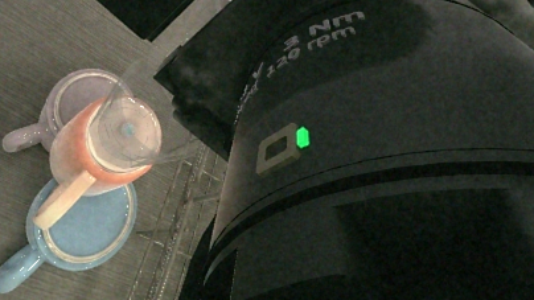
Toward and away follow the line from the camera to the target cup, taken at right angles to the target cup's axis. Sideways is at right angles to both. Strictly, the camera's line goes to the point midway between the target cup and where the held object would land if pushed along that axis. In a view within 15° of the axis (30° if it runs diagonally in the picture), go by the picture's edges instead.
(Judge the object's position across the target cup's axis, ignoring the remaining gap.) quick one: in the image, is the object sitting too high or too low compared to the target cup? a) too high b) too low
a

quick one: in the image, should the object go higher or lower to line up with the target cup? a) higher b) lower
b

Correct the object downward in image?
Yes
